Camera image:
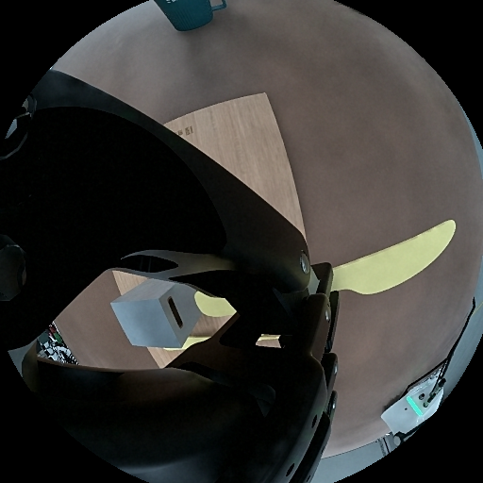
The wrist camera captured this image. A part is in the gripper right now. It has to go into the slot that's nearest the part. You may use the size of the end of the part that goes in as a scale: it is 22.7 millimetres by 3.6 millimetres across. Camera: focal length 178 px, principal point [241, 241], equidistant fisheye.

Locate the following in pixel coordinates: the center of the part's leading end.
[197, 304]
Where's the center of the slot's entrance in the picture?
[175, 313]
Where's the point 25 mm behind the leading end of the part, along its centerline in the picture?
[226, 300]
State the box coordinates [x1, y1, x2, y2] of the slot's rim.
[167, 297, 183, 328]
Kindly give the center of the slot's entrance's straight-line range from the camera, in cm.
15.0 cm
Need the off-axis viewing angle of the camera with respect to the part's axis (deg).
48
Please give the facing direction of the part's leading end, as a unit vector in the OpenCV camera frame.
[-0.87, 0.29, 0.40]
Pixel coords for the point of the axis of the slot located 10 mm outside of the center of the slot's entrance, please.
[185, 312]
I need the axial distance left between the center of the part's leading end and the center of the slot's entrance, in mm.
26
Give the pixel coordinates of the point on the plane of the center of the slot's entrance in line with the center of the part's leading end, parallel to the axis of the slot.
[168, 307]
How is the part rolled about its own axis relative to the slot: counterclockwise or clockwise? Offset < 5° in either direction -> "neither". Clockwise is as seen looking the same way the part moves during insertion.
neither
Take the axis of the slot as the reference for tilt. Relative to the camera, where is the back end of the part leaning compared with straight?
Toward the camera
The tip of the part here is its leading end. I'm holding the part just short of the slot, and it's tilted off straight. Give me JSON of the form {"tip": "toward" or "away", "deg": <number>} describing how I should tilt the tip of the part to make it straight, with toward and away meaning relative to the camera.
{"tip": "toward", "deg": 16}
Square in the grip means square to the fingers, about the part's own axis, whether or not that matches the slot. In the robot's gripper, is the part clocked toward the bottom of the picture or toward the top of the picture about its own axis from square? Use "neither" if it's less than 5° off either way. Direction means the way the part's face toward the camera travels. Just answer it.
neither
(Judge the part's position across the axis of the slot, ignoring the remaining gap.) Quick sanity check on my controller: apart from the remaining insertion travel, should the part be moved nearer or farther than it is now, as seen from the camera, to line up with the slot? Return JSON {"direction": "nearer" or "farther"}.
{"direction": "farther"}
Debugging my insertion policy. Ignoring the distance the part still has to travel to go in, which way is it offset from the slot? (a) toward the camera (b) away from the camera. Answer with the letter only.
a
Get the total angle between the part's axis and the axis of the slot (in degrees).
16
